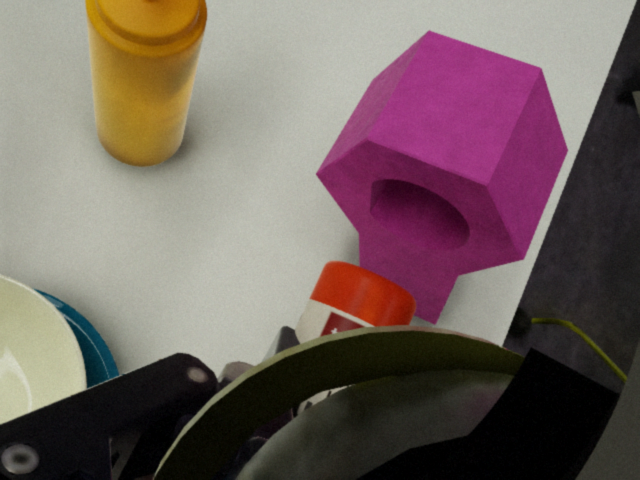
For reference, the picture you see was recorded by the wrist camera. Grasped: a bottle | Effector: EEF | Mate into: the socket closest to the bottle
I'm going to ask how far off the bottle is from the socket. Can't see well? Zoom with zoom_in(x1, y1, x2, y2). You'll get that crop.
zoom_in(240, 80, 590, 430)
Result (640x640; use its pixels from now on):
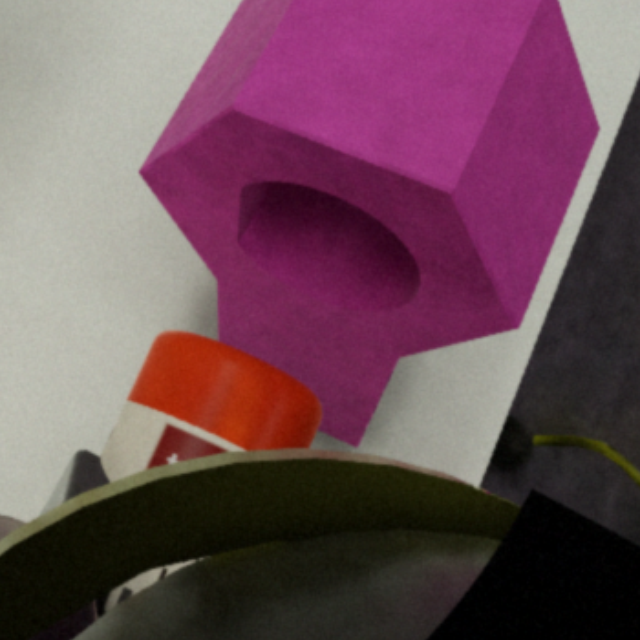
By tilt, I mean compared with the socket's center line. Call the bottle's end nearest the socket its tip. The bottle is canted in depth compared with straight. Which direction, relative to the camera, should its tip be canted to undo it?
Away from the camera
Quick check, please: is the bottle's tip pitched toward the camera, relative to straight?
Yes
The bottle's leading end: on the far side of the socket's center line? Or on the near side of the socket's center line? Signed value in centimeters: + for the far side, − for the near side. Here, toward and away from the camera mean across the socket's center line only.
0.30
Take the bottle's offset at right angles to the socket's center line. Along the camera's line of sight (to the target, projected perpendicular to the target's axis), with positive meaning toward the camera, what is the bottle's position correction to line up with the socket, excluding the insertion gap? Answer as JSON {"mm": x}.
{"mm": 3.0}
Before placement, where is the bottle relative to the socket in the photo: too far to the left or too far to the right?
It's too far to the left.
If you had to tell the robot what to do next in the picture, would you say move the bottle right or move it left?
I'd say move it right.
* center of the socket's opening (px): [319, 249]
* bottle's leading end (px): [241, 363]
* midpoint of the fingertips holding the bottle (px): [157, 541]
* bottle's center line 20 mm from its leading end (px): [194, 469]
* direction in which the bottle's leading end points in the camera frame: [0.41, -0.89, 0.18]
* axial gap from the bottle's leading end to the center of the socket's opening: 2.53 cm
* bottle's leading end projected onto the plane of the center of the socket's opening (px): [300, 248]
